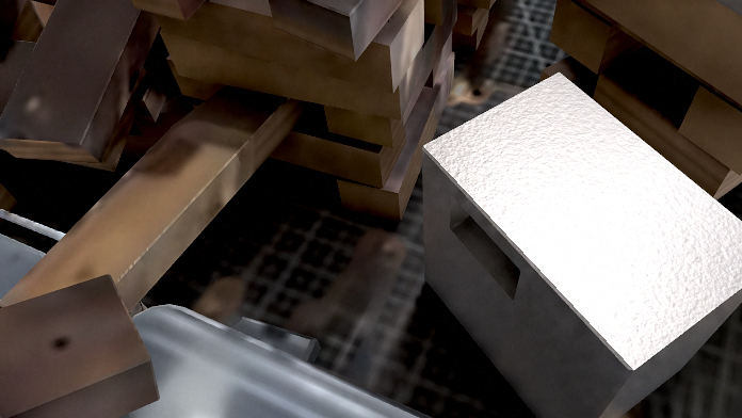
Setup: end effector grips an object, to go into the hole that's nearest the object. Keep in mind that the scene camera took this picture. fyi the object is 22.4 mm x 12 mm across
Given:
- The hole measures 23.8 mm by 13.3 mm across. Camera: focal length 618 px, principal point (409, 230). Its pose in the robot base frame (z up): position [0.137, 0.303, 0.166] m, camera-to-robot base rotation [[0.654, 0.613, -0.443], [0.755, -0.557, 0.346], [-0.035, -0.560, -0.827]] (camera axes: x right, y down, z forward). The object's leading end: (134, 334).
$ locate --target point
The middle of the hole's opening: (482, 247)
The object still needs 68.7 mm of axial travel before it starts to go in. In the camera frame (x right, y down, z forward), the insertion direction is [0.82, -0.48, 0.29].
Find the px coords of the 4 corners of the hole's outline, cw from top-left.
(451, 194), (520, 270), (513, 301), (449, 228)
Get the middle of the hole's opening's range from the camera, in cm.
13.8 cm
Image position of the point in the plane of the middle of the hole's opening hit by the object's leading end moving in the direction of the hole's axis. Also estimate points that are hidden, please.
(444, 161)
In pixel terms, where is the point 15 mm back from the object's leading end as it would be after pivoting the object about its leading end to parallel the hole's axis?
(51, 381)
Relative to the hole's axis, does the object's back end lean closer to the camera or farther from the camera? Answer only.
Closer
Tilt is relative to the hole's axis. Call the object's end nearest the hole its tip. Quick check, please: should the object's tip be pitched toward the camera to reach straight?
Yes
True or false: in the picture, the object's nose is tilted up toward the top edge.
False
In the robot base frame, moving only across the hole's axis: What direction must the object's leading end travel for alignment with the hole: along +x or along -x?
+x
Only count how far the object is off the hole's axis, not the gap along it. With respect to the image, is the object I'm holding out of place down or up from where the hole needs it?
up
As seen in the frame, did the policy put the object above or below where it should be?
Above
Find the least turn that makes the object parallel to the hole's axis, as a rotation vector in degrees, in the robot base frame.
[16, -2, 0]
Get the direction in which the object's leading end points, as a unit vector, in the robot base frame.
[0.12, 0.95, -0.28]
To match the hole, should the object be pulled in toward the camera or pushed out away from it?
Pushed out
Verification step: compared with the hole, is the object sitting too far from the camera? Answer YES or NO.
NO
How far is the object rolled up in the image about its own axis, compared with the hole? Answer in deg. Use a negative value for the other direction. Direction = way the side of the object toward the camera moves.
+7.1
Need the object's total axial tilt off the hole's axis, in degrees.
16.4°
